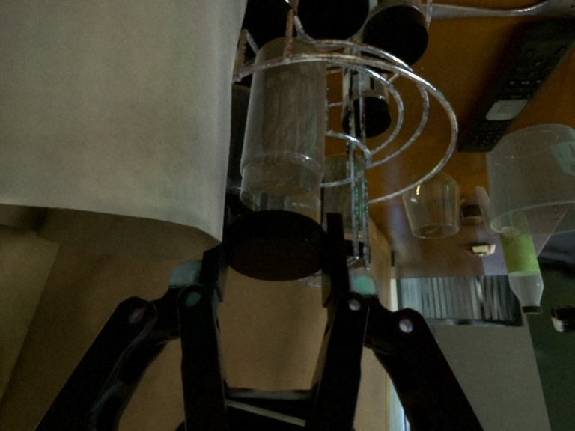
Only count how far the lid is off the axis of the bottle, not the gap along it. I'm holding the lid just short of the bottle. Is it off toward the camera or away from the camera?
It's off toward the camera.
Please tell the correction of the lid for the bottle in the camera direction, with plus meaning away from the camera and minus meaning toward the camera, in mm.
+3 mm
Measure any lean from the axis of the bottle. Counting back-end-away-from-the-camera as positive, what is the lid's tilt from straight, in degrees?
-13 degrees
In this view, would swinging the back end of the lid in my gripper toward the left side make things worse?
No
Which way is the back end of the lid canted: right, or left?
It's canted right.
